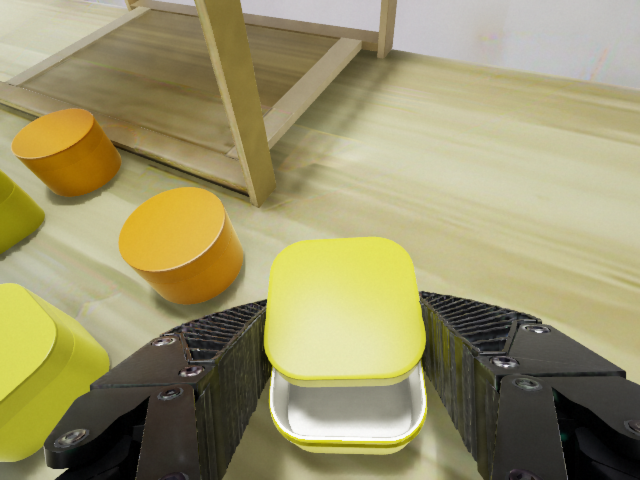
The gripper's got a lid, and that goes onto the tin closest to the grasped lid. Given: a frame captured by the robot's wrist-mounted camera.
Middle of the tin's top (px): [345, 357]
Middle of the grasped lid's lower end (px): [342, 311]
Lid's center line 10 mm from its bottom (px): [341, 300]
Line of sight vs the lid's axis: 23.0 degrees
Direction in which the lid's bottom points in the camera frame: [0.09, 0.57, 0.82]
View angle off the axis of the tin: 17.5 degrees
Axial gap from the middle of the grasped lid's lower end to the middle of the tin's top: 0.8 mm
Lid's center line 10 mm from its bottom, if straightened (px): [341, 300]
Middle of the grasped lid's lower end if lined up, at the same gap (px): [345, 356]

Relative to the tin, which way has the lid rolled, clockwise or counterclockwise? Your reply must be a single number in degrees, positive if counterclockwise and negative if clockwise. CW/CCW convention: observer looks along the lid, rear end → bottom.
1.1

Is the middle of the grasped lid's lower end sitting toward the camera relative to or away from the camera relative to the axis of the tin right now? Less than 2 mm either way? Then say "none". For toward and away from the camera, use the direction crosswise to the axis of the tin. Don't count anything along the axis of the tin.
Away

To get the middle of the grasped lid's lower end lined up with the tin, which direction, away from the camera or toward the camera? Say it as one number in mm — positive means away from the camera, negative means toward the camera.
-17.3
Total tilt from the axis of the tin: 1.5 degrees
